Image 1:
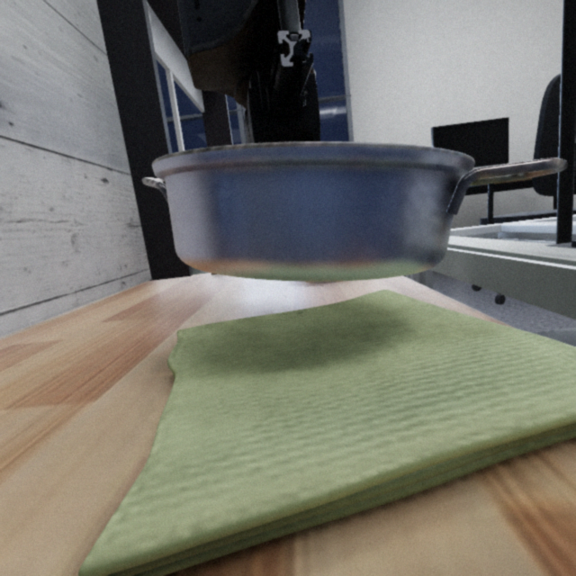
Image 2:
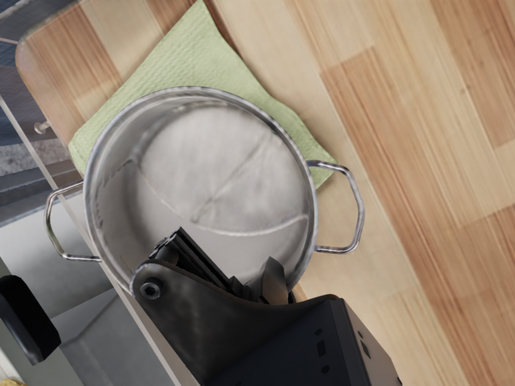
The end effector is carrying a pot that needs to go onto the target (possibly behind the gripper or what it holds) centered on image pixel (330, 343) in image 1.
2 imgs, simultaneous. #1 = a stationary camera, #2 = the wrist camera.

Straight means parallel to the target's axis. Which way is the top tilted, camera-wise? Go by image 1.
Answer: Toward the camera.

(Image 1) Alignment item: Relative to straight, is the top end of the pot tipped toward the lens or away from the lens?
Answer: The top end is tipped 2° toward the lens.

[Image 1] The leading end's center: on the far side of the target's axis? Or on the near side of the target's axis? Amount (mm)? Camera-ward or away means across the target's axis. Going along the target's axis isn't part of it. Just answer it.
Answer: 18.7 mm to the far side

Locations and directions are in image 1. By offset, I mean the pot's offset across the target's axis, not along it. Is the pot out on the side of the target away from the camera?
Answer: Yes

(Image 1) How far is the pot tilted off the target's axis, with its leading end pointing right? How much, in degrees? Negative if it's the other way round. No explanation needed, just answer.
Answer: -7

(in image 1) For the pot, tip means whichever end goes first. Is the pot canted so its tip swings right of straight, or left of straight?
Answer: Left
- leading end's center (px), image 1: (307, 258)
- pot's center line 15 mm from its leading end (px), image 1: (308, 215)
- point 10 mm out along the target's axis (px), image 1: (327, 312)
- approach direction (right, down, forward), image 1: [0.12, 0.98, 0.18]
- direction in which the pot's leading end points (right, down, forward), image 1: [0.00, 0.97, 0.22]
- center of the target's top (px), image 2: (201, 156)
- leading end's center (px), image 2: (216, 196)
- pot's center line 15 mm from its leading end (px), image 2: (205, 204)
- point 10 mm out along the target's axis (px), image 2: (196, 159)
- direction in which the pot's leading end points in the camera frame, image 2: [0.21, -0.22, 0.95]
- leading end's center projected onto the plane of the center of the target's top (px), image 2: (225, 185)
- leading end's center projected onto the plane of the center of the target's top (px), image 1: (315, 327)
